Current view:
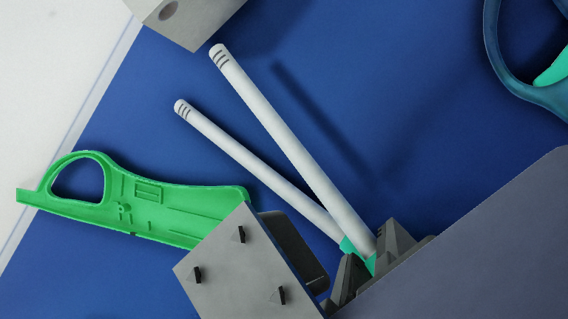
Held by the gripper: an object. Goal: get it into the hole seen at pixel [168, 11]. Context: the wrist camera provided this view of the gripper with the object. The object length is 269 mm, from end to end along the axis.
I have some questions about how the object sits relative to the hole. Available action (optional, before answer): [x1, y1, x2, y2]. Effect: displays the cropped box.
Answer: [140, 0, 260, 120]
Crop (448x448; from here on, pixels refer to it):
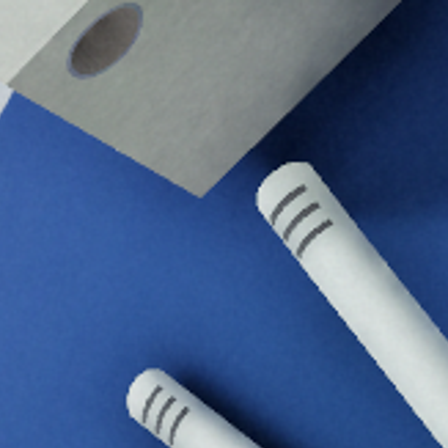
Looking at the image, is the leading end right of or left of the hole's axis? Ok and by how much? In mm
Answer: right, 4.7 mm
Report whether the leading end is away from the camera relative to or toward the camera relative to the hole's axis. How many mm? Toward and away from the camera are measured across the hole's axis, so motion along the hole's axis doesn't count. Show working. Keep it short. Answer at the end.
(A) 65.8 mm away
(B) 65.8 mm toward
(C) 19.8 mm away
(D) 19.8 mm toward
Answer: Leading end at [279, 180], hole at [106, 41]
Gap along the axis ≈ 15.4 mm
Pushed straight in, it lands at [200, 87]
Its miss has a component of 95.9 px away from the camera
Scale that way ≈ 4.85 px/mm
Offset = 95.9 / 4.85 = 19.8 mm
So: C
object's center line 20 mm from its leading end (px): [382, 305]
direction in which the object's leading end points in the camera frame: [-0.62, -0.76, 0.21]
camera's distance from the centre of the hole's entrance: 20.8 cm
